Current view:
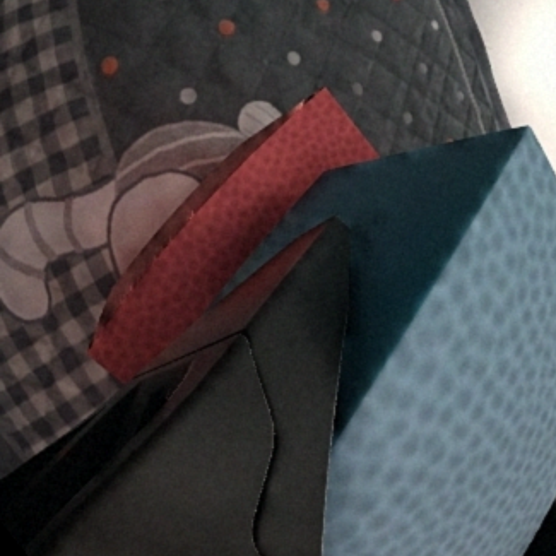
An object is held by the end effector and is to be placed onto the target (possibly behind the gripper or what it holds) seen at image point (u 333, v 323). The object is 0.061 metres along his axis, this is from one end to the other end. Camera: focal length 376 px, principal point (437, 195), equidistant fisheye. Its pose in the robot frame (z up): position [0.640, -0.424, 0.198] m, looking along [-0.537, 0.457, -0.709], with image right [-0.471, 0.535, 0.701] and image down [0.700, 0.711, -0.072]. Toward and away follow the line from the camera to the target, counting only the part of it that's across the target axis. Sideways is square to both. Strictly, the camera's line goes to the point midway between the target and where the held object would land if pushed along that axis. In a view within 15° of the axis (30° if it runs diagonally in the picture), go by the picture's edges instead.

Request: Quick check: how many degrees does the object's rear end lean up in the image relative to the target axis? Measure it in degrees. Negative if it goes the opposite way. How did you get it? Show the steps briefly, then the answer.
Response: Leading end at (330, 328)
50 mm back along its center line: (478, 390)
If it were straight, that would be at (479, 385)
The difference has a component of 4.9 px down in the image
At about 5.85 px/mm, that's 4.9 / 5.85 = 0.8 mm
Its rear end leans asin(0.8 / 50) = 1° that way, so its leading end points up in the image
Answer: -1

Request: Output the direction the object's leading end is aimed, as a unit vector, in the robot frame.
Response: [-0.02, -0.01, -1.00]

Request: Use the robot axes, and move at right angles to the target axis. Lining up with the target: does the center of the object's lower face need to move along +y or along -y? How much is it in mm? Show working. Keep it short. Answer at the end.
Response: Move down in the image ≈ -1.6 mm, along [0.97, 0.23, 0.00]
Move farther from the camera ≈ 5.7 mm, along [-0.23, 0.97, 0.00]
y: -1.6 × 0.23 + 5.7 × 0.97 = 5.2 mm
Answer: 5.2 mm +y

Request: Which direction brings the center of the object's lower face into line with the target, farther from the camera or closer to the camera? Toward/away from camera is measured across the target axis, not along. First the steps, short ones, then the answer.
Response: Leading end at (330, 328), target at (333, 323)
Gap along the axis ≈ 8.9 mm
Pushed straight on, it lands at (316, 321)
Its miss has a component of 17.2 px closer to the camera
Scale that way ≈ 3.01 px/mm
Offset = 17.2 / 3.01 = 5.7 mm
Answer: farther

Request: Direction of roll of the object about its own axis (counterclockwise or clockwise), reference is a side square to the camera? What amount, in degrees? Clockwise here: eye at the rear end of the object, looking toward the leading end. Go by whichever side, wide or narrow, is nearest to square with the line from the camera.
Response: 11 degrees clockwise

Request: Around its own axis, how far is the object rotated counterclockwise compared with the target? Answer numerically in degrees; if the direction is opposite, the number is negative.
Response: 0

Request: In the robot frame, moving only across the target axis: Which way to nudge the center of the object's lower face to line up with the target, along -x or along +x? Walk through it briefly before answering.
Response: Move down in the image ≈ -1.6 mm, along [0.97, 0.23, 0.00]
Move farther from the camera ≈ 5.7 mm, along [-0.23, 0.97, 0.00]
x: -1.6 × 0.97 + 5.7 × -0.23 = -2.9 mm
Answer: -x

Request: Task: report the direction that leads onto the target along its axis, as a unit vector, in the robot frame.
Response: [0.00, 0.00, -1.00]

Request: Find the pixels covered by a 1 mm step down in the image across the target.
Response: 3.3

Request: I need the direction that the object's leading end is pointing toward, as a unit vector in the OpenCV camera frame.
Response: [-0.70, 0.06, 0.71]
